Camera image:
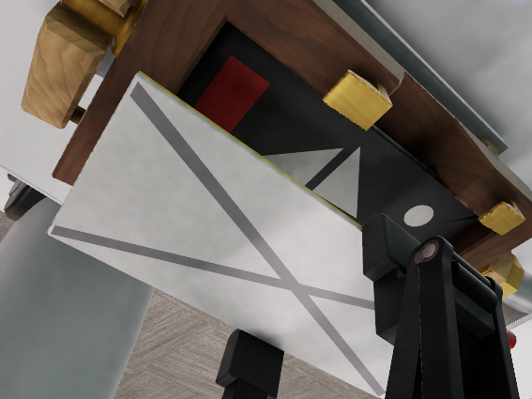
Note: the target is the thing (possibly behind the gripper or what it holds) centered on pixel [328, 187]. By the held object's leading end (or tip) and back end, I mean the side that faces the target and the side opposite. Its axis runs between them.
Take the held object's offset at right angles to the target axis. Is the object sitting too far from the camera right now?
No
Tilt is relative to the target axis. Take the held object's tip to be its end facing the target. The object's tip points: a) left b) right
b
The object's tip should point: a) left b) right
a
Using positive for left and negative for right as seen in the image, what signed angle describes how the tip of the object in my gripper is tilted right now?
-6°
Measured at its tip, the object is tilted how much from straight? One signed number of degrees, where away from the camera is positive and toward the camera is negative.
+6°
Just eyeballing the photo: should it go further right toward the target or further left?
It should go further right.
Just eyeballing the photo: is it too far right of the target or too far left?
It's too far left.
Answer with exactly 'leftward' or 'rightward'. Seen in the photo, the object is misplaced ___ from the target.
leftward
